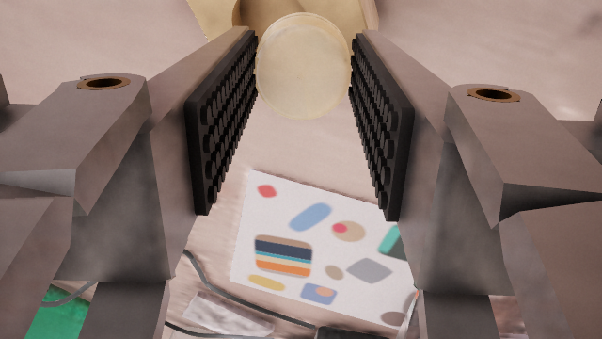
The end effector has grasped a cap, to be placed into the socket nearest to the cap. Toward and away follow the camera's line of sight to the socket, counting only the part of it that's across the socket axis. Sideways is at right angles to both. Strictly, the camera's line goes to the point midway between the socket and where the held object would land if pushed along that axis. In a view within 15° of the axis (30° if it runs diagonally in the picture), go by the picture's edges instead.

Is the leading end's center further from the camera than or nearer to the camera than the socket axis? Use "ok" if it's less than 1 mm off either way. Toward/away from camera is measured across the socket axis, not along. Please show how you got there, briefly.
Leading end at (302, 60), socket at (270, 26)
Gap along the axis ≈ 29.7 mm
Pushed straight in, it lands at (316, 21)
Its miss has a component of 25.7 px nearer to the camera
Scale that way ≈ 2.42 px/mm
Offset = 25.7 / 2.42 = 10.6 mm
=> Nearer
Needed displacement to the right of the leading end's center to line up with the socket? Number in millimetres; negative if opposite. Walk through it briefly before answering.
Leading end at (302, 60), socket at (270, 26)
Gap along the axis ≈ 29.7 mm
Pushed straight in, it lands at (316, 21)
Its miss has a component of 40.5 px to the right
Scale that way ≈ 2.64 px/mm
Offset = 40.5 / 2.64 = 15.3 mm
=> -15.3
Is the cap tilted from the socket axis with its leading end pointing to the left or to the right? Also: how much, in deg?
3° left
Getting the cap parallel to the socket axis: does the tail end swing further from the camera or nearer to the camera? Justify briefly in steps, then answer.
Leading end at (302, 60)
10 mm back along its center line: (302, 69)
If it were straight, that would be at (297, 76)
The difference has a component of 8.0 px nearer to the camera
At about 2.79 px/mm, that's 8.0 / 2.79 = 2.9 mm
Its tail end leans asin(2.9 / 10) = 17° that way, so its leading end points further from the camera
=> Further
